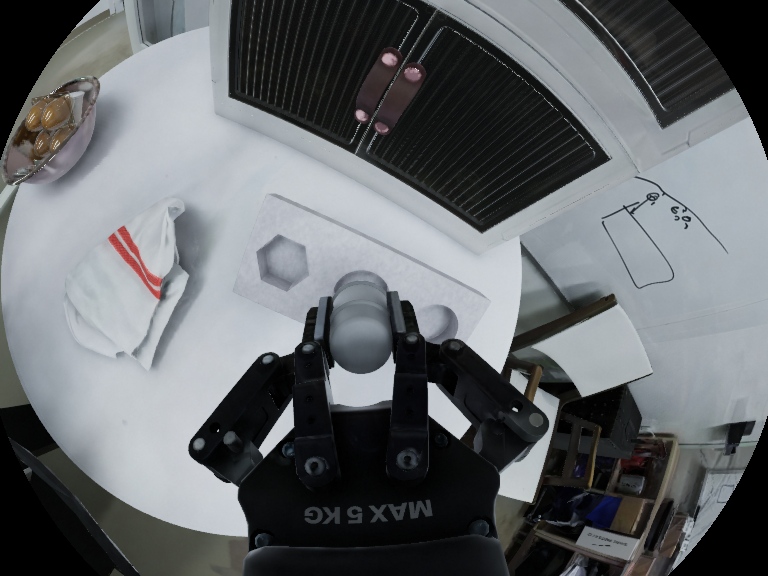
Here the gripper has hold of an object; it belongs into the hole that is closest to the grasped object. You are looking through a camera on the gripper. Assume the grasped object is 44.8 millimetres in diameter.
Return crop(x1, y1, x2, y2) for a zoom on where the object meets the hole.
crop(230, 230, 440, 440)
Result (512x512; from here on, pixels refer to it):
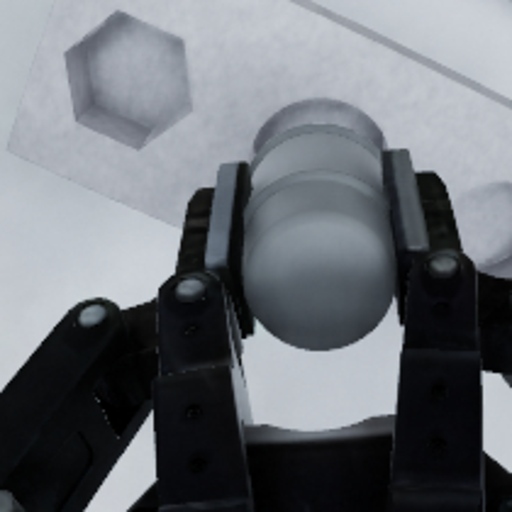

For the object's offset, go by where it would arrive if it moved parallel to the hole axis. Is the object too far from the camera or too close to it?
Too close to the camera, by 5.8 mm.

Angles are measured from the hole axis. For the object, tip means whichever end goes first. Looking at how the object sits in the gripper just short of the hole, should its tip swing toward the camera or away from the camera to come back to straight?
Its tip should swing 11° toward the camera.

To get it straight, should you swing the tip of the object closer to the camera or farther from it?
closer
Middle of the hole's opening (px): [319, 167]
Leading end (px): [319, 200]
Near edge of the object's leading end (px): [315, 122]
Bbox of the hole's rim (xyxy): [249, 98, 390, 230]
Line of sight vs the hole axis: 21°
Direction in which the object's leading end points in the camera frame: [-0.09, -0.13, 0.99]
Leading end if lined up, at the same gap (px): [323, 218]
